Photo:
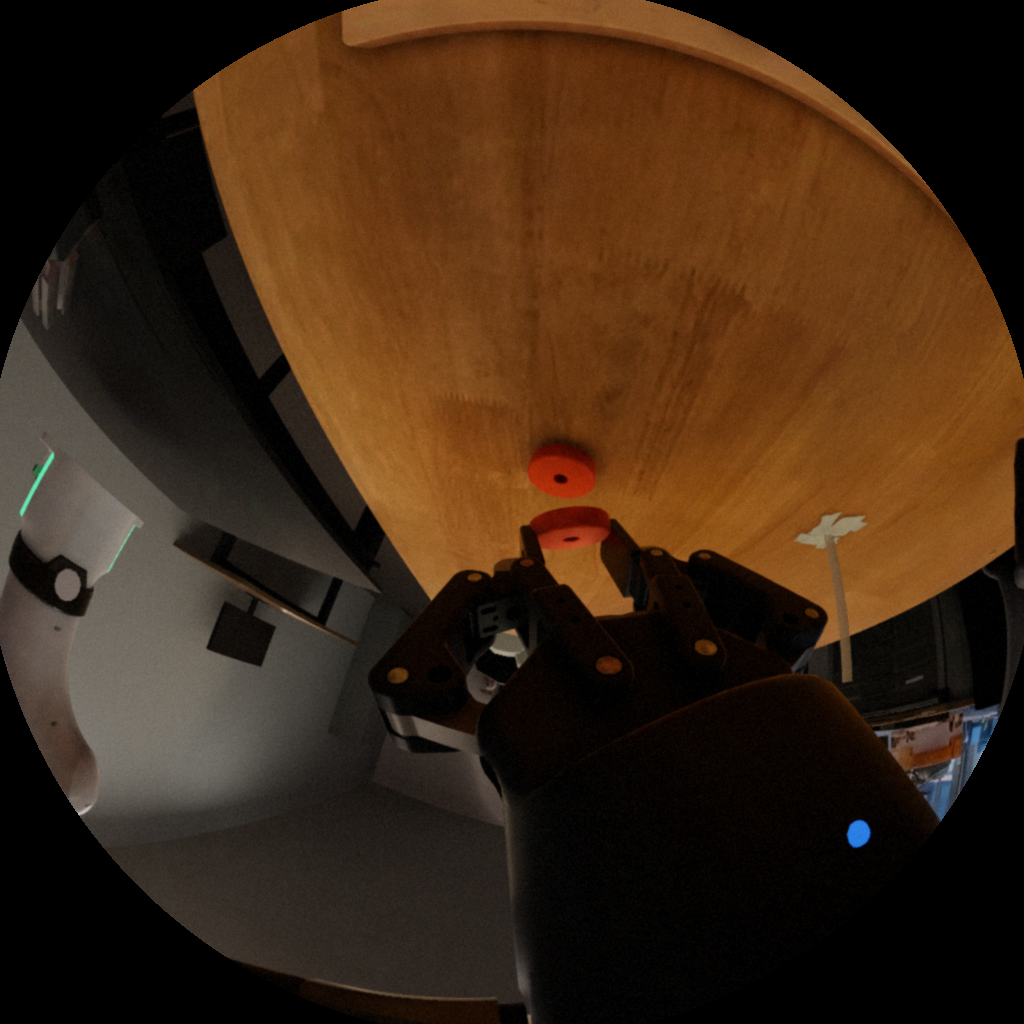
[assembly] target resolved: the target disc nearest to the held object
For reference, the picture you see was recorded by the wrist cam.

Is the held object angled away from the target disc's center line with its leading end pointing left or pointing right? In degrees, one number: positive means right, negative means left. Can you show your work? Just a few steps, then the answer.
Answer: Leading end at (568, 520)
10 mm back along its center line: (571, 540)
If it were straight, that would be at (565, 538)
The difference has a component of 6.7 px right
At about 2.19 px/mm, that's 6.7 / 2.19 = 3.1 mm
Its tail end leans asin(3.1 / 10) = 18° that way, so its leading end points left
Final answer: -18
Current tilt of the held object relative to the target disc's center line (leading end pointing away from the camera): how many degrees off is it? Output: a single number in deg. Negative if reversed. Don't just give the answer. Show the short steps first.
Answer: Leading end at (568, 520)
10 mm back along its center line: (571, 540)
If it were straight, that would be at (565, 538)
The difference has a component of 1.8 px away from the camera
At about 1.01 px/mm, that's 1.8 / 1.01 = 1.8 mm
Its tail end leans asin(1.8 / 10) = 10° that way, so its leading end points toward the camera
Final answer: -10
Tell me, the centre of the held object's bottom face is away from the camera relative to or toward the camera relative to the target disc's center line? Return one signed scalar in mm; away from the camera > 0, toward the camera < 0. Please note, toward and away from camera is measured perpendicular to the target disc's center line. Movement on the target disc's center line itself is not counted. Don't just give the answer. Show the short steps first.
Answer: Leading end at (568, 520), target disc at (560, 479)
Gap along the axis ≈ 30.5 mm
Pushed straight on, it lands at (578, 469)
Its miss has a component of 13.5 px toward the camera
Scale that way ≈ 1.15 px/mm
Offset = 13.5 / 1.15 = 11.7 mm
Final answer: -11.7
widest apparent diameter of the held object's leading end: 80 px
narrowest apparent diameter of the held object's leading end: 26 px
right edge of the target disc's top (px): (594, 486)
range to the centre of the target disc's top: 19.7 cm
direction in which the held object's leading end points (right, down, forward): [-0.07, -0.93, 0.35]
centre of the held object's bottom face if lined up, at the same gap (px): (549, 528)
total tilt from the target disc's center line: 21°
